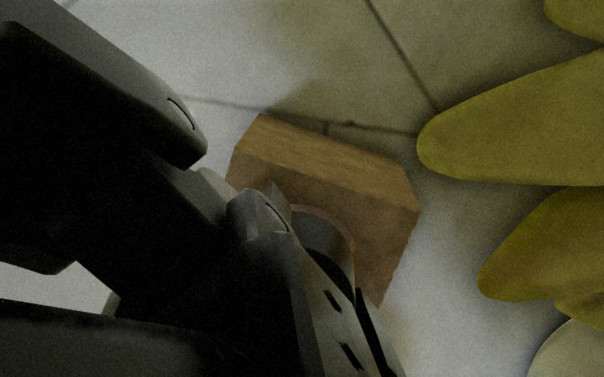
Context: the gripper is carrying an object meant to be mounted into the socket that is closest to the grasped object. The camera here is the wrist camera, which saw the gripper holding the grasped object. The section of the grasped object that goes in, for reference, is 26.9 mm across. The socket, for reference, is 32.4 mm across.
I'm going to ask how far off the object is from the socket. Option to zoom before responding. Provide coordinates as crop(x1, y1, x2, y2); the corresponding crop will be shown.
crop(110, 57, 430, 377)
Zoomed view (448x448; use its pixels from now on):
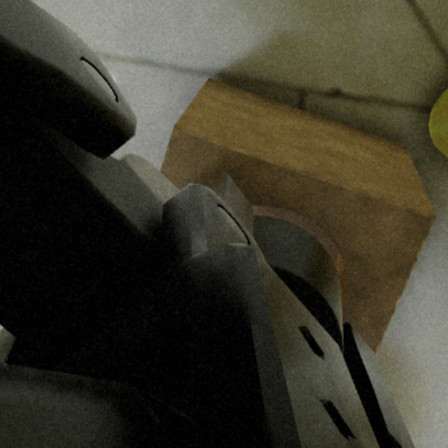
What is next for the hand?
Tilt the object's back end 4 deg further from the camera, pivoting on its leading end. Shift the object 6.6 mm further from the camera. Then push it straight in.
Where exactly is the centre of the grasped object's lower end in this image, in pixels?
(258, 292)
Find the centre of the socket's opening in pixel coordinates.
(261, 287)
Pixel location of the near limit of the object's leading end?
(270, 214)
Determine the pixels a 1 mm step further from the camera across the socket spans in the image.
4.9
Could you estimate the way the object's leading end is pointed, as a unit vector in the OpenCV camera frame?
[0.05, -0.23, 0.97]
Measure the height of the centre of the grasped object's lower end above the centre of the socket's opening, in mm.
16.2 mm
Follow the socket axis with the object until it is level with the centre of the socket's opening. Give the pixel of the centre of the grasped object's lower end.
(264, 254)
